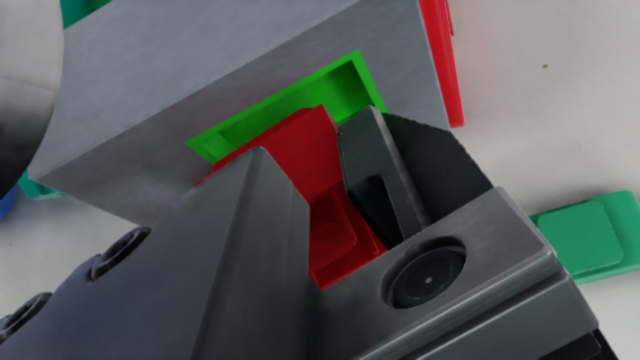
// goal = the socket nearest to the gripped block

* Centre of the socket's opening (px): (303, 137)
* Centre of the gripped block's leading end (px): (287, 166)
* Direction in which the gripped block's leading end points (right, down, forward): [-0.31, -0.72, 0.62]
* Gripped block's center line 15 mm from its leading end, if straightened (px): (310, 224)
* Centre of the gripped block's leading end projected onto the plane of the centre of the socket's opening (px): (278, 142)
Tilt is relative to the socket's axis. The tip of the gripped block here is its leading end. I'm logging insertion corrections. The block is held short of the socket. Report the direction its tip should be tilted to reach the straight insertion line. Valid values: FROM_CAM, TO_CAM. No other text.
TO_CAM
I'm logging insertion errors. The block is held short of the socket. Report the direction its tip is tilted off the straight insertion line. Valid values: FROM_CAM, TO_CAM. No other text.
FROM_CAM
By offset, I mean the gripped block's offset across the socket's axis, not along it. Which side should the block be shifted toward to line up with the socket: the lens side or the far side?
the far side
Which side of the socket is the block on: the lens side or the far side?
the lens side
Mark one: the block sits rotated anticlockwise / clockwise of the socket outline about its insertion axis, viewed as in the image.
anticlockwise
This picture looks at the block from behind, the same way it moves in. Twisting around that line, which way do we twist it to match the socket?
Clockwise.
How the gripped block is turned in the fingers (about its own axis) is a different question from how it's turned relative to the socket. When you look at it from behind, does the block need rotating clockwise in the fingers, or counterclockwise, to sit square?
counterclockwise
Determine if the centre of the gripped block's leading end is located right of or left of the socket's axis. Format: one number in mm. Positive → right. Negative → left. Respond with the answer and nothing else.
-5.8
